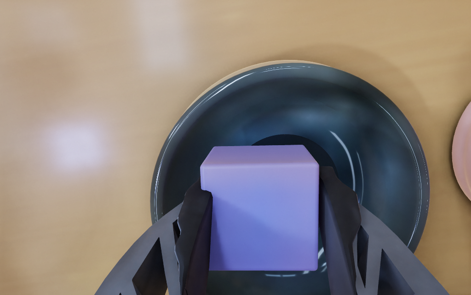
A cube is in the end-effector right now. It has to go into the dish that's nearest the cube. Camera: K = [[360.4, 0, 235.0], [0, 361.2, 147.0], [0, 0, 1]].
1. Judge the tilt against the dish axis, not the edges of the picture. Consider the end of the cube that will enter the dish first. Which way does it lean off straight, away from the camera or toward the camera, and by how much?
Away from the camera, 3°
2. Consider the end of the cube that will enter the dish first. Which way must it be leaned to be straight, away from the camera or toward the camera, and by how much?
Toward the camera, 3°
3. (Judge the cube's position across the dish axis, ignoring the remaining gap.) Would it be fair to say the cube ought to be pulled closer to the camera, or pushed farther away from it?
pushed
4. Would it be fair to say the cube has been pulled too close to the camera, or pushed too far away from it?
pulled
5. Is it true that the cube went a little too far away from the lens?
No
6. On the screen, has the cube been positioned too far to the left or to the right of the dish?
It has been positioned too far to the left.
